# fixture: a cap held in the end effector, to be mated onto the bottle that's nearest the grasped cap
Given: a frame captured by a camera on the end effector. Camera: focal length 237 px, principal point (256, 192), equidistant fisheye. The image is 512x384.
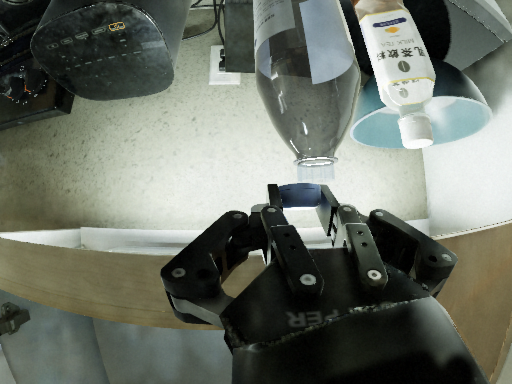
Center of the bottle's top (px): (316, 181)
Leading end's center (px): (298, 187)
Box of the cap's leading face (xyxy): [276, 182, 320, 191]
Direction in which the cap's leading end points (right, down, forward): [-0.02, -0.99, 0.17]
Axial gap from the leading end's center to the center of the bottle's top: 3 mm
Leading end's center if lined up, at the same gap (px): (317, 186)
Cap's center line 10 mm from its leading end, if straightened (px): (298, 201)
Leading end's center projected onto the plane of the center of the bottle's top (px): (297, 182)

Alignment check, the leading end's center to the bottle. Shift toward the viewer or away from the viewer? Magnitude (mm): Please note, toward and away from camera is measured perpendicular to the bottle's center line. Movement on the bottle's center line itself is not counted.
Unclear from this view: probably between 8 mm toward and 14 mm away. I'd look again from closer, or from another side.

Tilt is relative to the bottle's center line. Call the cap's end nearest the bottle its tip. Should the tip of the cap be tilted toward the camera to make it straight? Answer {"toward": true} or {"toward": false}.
{"toward": true}

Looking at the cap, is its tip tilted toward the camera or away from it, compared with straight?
away

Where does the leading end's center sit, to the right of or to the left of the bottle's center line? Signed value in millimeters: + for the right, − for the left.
-13

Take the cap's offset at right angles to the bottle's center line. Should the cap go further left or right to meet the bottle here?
right
